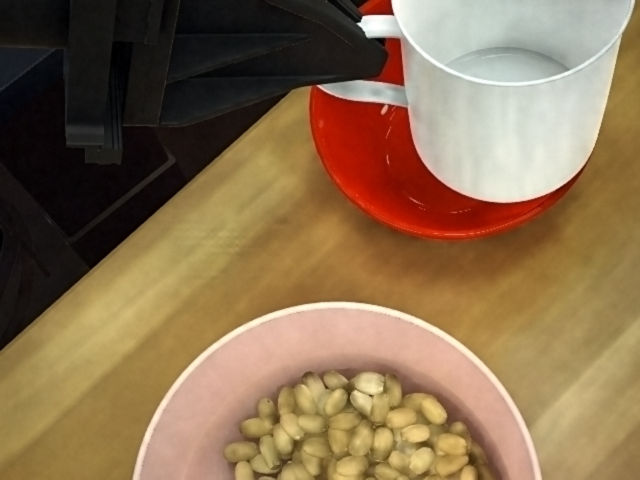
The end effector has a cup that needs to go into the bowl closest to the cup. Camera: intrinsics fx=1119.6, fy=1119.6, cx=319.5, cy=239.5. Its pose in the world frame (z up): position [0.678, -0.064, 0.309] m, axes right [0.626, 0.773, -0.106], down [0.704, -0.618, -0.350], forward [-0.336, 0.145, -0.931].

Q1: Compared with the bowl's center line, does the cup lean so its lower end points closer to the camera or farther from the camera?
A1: Closer
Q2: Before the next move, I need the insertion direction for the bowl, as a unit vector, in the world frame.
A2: [0.00, 0.00, -1.00]
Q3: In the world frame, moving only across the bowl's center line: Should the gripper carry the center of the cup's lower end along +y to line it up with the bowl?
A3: No
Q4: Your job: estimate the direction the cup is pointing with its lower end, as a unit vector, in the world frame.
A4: [0.08, -0.06, -0.99]
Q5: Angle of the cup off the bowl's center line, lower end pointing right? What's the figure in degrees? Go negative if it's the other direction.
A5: 1.1
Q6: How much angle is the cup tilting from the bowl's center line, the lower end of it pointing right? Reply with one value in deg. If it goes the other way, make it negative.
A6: 1.1
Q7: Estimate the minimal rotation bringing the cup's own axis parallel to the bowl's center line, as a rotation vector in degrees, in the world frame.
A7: [3, 5, 0]
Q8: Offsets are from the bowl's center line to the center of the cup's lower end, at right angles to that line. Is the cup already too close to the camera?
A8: Yes
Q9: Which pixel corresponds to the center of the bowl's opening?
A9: (452, 101)
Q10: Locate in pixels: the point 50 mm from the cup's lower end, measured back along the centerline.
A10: (508, 44)
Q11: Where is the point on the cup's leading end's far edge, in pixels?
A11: (506, 52)
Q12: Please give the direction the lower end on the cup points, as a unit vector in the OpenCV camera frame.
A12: [0.11, 0.44, 0.89]
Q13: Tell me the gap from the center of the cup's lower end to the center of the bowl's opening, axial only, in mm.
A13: 7.5 mm
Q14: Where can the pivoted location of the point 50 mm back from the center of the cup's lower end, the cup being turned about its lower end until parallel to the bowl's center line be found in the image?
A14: (510, 57)
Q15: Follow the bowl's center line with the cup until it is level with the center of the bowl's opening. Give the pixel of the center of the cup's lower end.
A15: (502, 134)
